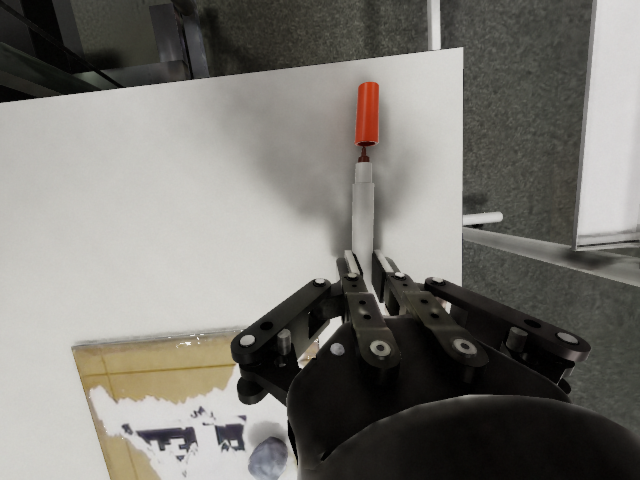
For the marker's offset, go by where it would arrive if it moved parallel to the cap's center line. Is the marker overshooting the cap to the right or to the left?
left
